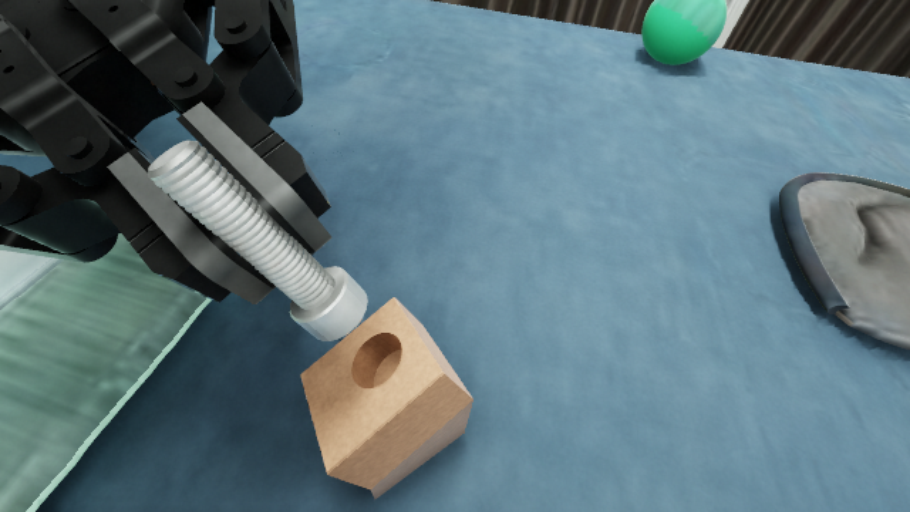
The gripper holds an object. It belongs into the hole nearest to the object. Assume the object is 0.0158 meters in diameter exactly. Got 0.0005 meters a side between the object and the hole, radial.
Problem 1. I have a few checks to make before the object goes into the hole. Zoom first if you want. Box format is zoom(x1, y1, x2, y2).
zoom(170, 82, 600, 512)
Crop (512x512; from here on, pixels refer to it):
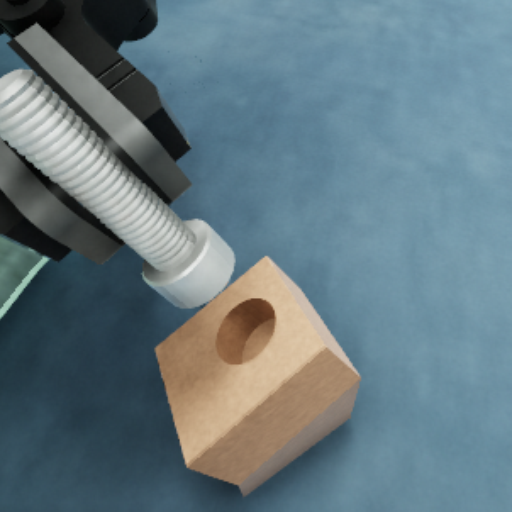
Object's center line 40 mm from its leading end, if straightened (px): x=40, y=146
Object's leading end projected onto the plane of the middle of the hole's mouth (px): x=258, y=320
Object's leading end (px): x=204, y=277

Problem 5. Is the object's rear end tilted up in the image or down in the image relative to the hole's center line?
Up
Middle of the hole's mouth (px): x=245, y=330
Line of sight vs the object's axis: 52 degrees

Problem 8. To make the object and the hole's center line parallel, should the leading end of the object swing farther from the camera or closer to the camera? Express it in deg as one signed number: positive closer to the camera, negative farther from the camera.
+1
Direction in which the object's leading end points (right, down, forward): [0.39, 0.64, 0.67]

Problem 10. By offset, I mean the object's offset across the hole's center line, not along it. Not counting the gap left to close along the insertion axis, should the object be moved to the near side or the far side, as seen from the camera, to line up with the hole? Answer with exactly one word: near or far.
far

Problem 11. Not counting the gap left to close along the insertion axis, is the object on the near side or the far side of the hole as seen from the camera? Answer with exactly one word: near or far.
near
